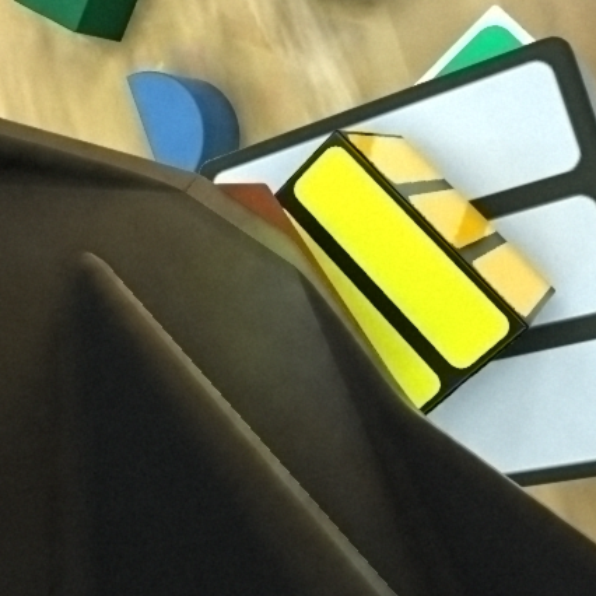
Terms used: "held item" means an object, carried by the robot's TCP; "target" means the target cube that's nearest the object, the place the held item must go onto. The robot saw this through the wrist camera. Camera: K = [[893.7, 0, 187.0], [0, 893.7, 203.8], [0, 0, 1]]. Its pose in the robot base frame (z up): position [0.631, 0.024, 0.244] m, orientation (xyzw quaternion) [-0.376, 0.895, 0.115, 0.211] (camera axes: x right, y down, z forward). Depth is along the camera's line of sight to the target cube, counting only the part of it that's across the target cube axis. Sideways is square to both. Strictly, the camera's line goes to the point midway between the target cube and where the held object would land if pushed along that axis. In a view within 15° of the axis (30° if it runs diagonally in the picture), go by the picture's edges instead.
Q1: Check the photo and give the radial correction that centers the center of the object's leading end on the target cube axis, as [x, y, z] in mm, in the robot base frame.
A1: [-3.1, -7.6, 0.0]

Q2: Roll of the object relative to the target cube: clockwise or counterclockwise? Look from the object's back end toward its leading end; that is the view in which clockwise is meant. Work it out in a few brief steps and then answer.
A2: Across its leading end, its midline runs from (176, 247) to (305, 457)
Matched to the target cube, that would run from (163, 259) to (320, 446)
So it's rolled about 9° clockwise
So: Clockwise

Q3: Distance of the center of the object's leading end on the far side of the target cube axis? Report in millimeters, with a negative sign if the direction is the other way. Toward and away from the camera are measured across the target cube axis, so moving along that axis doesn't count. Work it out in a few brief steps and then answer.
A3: Leading end at (238, 349), target cube at (334, 312)
Gap along the axis ≈ 8.6 mm
Pushed straight on, it lands at (270, 334)
Its miss has a component of 67.8 px away from the camera
Scale that way ≈ 8.26 px/mm
Offset = 67.8 / 8.26 = 8.2 mm
So: 8.2

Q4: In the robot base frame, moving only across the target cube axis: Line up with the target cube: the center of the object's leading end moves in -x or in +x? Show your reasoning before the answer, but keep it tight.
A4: Move down in the image ≈ 0.8 mm, along [-0.96, 0.29, 0.00]
Move away from the camera ≈ -8.2 mm, along [0.29, 0.96, 0.00]
x: 0.8 × -0.96 + -8.2 × 0.29 = -3.1 mm
So: -x

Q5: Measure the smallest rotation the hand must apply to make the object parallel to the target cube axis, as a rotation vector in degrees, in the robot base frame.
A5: [-1, 0, 0]

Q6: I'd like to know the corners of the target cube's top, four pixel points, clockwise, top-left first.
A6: (335, 127), (531, 328), (333, 494), (172, 299)

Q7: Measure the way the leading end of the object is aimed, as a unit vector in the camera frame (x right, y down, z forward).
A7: [0.45, -0.03, 0.89]
